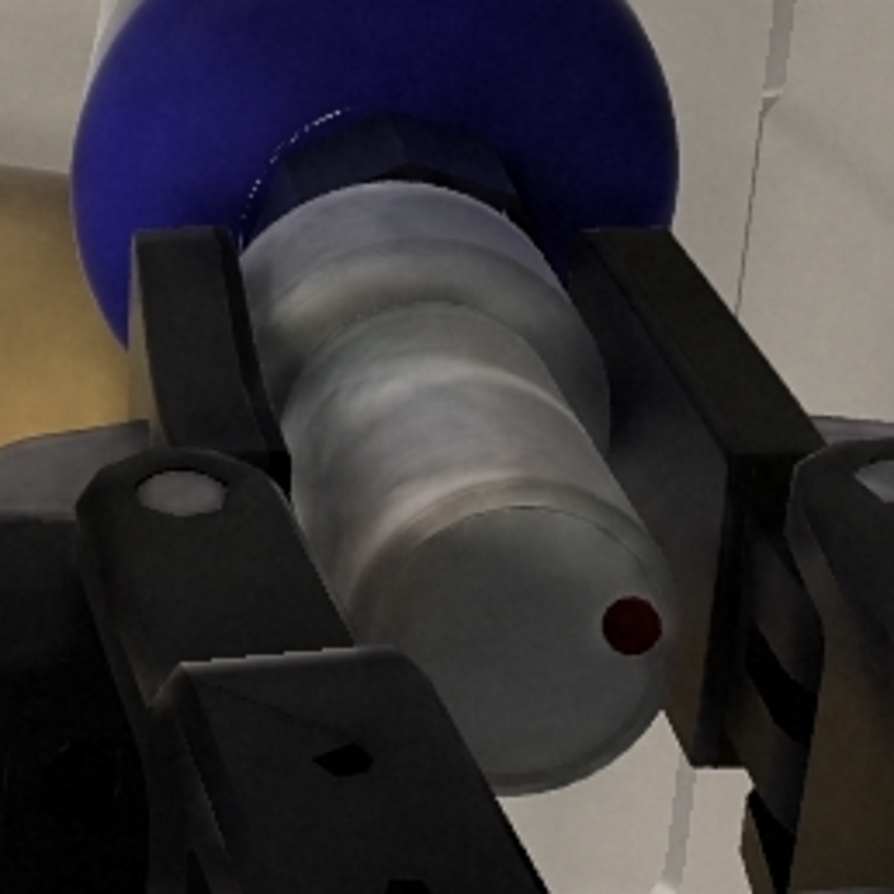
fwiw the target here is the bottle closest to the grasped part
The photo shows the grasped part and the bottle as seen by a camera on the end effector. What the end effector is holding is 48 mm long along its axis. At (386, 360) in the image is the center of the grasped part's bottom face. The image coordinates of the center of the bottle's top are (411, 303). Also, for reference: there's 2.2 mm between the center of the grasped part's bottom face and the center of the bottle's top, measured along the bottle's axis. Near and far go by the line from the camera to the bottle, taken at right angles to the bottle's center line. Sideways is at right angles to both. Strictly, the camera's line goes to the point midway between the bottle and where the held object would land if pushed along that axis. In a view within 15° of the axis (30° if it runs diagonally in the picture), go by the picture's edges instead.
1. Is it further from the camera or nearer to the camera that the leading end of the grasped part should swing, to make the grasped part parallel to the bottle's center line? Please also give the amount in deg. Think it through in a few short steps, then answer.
If it were straight, the grasped part would be seen about 27° from end-on
It's seen about 22° from end-on
Its rear end leans 27 - 22 = 5° nearer to the camera, so its leading end points further from the camera
=> Nearer, 5°
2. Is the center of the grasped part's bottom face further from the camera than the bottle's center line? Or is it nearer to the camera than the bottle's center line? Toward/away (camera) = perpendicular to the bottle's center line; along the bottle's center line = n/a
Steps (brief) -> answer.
Leading end at (386, 360), bottle at (411, 303)
Gap along the axis ≈ 2.2 mm
Pushed straight on, it lands at (381, 347)
Its miss has a component of 32.0 px further from the camera
Scale that way ≈ 11.98 px/mm
Offset = 32.0 / 11.98 = 2.7 mm
=> Further
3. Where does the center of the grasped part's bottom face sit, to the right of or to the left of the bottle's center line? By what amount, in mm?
Left, 3.3 mm
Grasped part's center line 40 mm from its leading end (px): (513, 583)
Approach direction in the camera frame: [0.00, -0.33, 0.95]
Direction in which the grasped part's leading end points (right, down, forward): [-0.03, -0.21, 0.98]
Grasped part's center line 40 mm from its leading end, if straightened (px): (488, 658)
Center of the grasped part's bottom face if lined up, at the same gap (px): (416, 315)
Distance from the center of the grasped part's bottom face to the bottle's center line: 4.2 mm
